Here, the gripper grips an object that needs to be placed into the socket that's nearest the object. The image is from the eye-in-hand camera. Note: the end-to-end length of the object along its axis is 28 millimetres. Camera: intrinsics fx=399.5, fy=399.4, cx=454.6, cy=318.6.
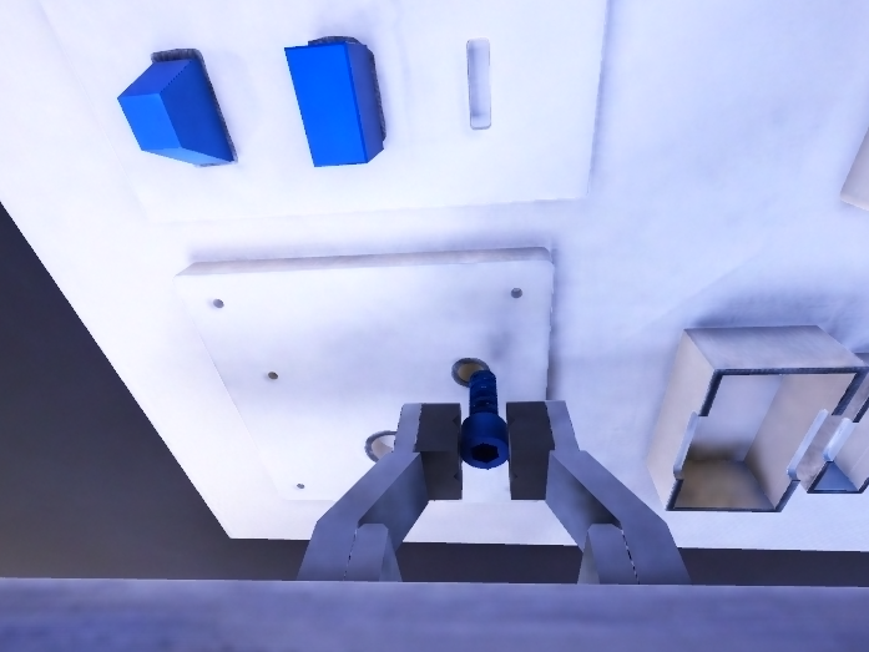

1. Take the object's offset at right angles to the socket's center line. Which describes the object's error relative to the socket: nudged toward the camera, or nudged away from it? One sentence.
It's nudged toward the camera.

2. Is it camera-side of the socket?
Yes.

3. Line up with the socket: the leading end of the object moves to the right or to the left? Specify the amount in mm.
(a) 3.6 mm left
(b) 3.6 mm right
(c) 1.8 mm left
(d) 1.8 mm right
a

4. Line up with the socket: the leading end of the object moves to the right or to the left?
left
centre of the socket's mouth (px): (471, 373)
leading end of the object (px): (482, 378)
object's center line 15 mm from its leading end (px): (483, 414)
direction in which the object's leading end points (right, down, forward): [0.04, -0.53, 0.85]
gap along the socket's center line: 7.1 mm
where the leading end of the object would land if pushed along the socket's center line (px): (482, 364)
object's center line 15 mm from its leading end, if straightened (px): (482, 415)
